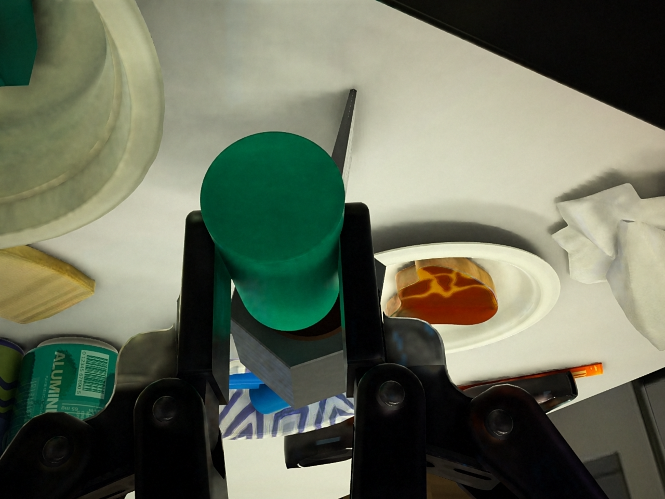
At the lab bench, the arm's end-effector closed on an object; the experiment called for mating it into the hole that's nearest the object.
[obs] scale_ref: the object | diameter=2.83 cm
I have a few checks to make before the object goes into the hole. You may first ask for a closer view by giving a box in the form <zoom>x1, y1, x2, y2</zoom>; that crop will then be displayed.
<zoom>110, 10, 490, 390</zoom>
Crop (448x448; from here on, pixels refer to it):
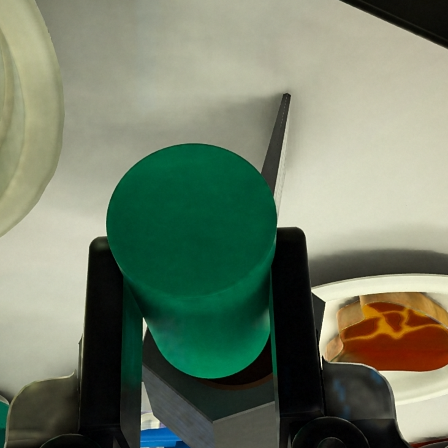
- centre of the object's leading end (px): x=211, y=320
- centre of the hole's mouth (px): x=233, y=329
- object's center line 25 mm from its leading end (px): x=205, y=286
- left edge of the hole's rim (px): x=173, y=333
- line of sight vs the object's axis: 17°
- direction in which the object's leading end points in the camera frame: [-0.01, 0.33, 0.94]
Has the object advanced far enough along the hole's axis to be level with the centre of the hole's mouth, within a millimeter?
no
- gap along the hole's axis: 12.3 mm
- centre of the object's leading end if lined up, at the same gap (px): x=233, y=306
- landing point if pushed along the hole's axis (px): x=213, y=343
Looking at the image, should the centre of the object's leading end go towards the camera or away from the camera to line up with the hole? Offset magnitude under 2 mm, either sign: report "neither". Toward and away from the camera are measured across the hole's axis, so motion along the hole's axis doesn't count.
away
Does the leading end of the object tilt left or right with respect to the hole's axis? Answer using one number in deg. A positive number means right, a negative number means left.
1
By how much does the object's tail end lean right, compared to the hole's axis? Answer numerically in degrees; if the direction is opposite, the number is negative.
-1
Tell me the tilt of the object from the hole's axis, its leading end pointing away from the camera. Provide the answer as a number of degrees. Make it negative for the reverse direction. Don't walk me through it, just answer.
11
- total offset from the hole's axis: 6.3 mm
